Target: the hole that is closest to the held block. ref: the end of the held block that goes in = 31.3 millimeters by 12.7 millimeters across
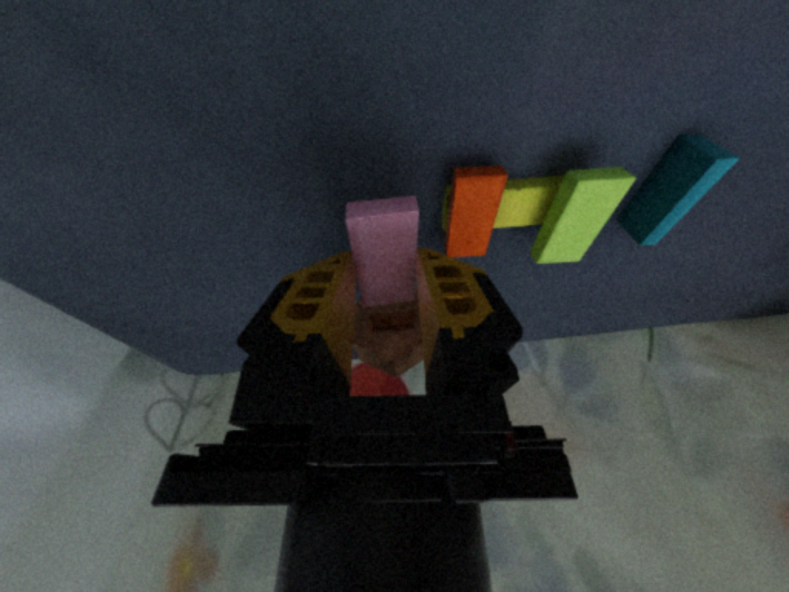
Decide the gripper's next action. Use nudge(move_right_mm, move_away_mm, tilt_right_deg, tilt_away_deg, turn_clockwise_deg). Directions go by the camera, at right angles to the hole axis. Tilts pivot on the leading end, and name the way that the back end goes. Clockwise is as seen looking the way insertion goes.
nudge(0.3, -0.4, -2, -1, 5)
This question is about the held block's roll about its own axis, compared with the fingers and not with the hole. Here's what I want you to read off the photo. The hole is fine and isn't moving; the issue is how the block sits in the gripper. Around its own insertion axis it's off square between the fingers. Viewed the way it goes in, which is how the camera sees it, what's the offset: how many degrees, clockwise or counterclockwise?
8 degrees counterclockwise
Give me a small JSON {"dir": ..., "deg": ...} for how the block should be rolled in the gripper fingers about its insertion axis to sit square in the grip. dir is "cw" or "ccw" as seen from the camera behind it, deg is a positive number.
{"dir": "cw", "deg": 8}
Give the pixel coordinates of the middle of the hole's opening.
(391, 320)
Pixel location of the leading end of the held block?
(388, 296)
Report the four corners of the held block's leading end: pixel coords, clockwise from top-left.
(362, 292), (411, 285), (415, 301), (363, 308)
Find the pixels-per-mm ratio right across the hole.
1.5
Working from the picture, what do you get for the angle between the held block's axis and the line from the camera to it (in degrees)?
38°
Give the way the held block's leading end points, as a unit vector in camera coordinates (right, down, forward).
[0.03, 0.61, 0.79]
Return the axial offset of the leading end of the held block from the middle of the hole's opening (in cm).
2.7 cm
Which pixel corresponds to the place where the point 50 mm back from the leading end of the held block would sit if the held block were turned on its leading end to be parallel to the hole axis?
(380, 231)
